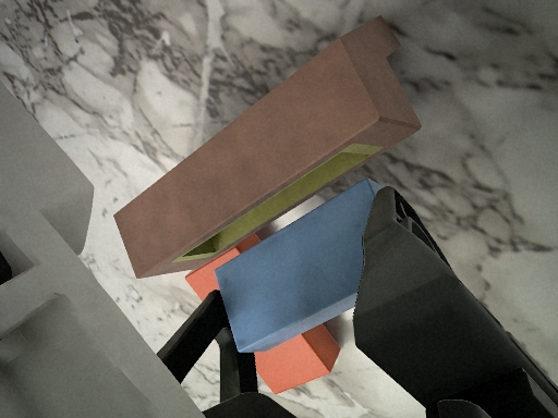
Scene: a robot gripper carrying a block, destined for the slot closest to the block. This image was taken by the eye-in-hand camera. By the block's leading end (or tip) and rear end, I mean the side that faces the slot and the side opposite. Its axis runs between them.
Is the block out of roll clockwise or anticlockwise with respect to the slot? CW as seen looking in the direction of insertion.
Clockwise

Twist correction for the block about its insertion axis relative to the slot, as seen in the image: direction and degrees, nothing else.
counterclockwise 6°

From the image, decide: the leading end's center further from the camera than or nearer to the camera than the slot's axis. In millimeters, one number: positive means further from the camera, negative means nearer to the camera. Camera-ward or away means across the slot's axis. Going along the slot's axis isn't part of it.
+21

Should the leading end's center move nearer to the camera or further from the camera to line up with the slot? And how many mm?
Nearer, 21 mm

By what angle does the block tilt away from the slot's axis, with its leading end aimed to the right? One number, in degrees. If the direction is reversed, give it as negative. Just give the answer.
+4

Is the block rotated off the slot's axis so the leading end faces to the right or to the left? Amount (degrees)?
Right, 4 degrees

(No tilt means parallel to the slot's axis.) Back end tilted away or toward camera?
toward

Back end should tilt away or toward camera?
away

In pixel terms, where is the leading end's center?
x=296, y=230

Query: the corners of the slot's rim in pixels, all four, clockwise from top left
x=181, y=257, x=342, y=151, x=370, y=154, x=215, y=252

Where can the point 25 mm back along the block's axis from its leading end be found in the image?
x=324, y=303

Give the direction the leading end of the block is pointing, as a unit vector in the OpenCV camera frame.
[-0.31, -0.86, 0.41]

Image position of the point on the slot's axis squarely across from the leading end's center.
x=276, y=223

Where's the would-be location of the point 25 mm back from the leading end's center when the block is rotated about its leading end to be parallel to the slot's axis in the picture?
x=329, y=303

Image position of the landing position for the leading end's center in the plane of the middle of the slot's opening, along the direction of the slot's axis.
x=291, y=217
